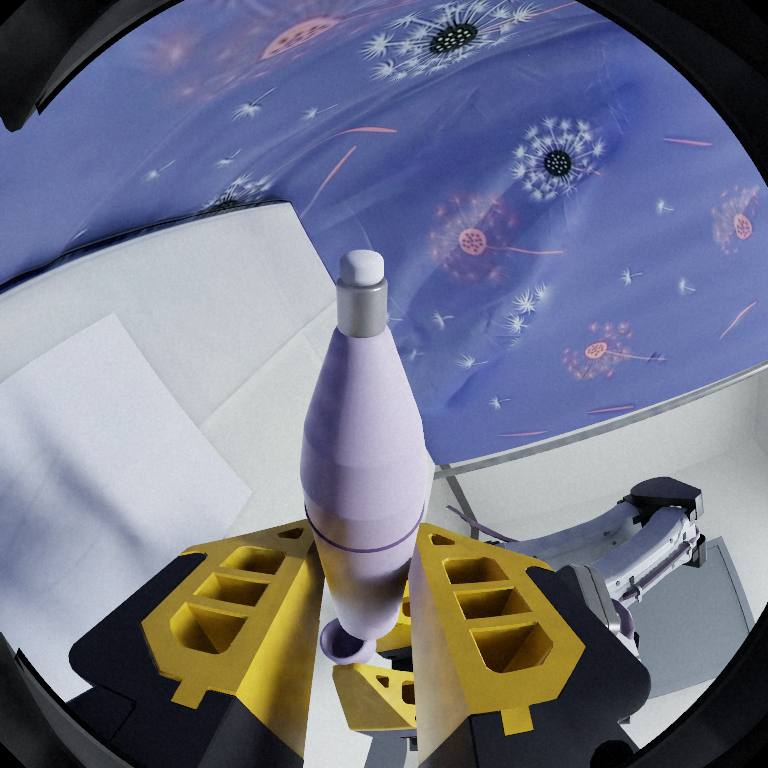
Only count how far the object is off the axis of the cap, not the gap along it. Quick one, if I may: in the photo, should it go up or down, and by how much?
Down, 4.4 mm
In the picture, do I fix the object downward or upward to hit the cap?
Fix it downward in the picture.
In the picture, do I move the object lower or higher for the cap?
Move it lower in the picture.
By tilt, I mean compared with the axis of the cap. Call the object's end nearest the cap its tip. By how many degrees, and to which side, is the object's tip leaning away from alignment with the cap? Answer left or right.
16 degrees, left
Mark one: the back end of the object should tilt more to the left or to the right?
left
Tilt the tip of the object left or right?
Right
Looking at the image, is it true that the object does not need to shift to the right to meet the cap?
Yes
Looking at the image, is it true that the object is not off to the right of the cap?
No
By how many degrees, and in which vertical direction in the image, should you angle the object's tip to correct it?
7° down
